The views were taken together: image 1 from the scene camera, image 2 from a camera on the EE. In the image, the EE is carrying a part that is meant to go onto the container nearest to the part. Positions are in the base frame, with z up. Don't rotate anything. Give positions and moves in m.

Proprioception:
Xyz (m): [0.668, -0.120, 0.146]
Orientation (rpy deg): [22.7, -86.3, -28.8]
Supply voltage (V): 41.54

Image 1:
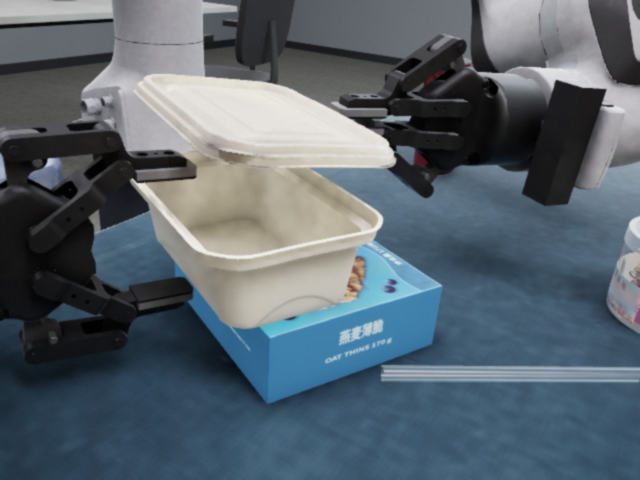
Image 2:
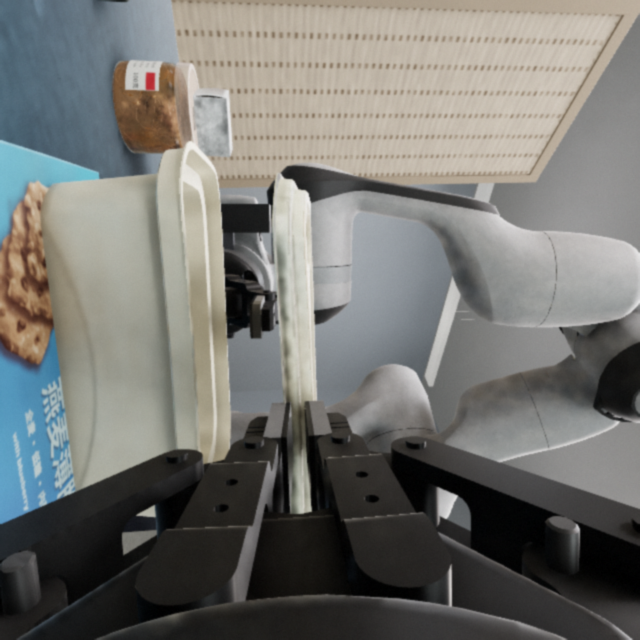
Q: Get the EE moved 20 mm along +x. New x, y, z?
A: [0.688, -0.120, 0.146]
